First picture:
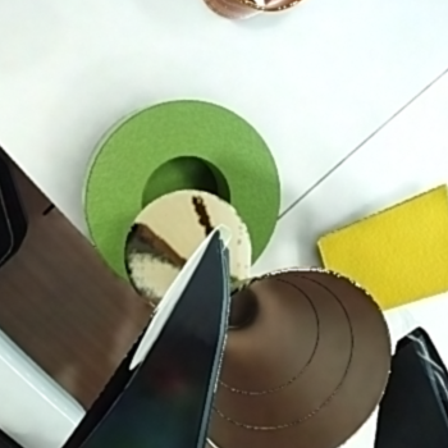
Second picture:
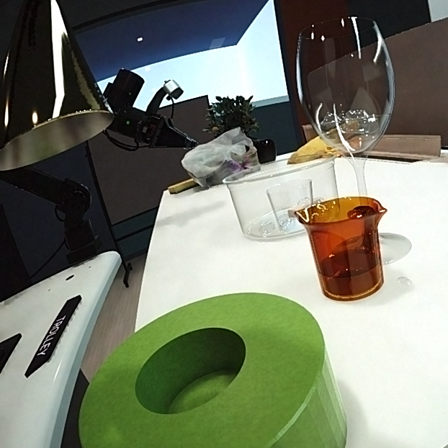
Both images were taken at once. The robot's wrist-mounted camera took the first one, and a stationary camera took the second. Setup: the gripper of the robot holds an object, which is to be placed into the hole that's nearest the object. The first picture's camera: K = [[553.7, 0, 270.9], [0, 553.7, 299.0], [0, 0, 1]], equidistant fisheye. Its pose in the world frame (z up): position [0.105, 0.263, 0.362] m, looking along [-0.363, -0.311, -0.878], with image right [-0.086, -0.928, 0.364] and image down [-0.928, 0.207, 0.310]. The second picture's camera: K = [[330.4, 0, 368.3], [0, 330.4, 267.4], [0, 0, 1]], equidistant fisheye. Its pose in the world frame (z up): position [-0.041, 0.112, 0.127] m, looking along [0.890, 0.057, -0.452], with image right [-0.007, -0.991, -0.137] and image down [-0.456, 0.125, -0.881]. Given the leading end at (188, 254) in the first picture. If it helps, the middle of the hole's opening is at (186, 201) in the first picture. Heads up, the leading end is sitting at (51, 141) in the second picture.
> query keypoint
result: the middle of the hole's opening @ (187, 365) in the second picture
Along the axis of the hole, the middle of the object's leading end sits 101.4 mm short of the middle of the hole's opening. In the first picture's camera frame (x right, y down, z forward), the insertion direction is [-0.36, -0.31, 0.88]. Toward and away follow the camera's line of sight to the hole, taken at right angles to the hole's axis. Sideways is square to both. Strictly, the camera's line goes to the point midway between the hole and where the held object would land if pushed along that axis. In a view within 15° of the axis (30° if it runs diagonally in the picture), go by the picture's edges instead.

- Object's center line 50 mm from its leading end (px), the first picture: (214, 284)
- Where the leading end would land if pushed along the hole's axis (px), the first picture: (149, 213)
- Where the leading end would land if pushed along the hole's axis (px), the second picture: (146, 369)
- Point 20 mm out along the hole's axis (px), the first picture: (194, 206)
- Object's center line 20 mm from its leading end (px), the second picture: (43, 92)
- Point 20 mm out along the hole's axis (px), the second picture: (167, 327)

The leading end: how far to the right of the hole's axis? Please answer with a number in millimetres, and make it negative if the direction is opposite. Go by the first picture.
-22.6

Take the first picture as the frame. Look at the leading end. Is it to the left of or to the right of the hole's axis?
Left

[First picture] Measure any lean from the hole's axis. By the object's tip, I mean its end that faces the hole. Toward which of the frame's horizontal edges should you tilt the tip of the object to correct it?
Toward the top edge

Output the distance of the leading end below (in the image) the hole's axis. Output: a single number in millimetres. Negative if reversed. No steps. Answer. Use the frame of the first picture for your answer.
5.1

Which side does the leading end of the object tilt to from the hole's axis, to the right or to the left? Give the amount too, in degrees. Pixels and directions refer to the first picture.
Right, 3 deg

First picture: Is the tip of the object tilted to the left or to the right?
The tip is tilted to the right.

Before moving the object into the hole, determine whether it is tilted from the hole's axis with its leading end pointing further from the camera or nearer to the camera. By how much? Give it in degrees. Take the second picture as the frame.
Nearer, 4 deg
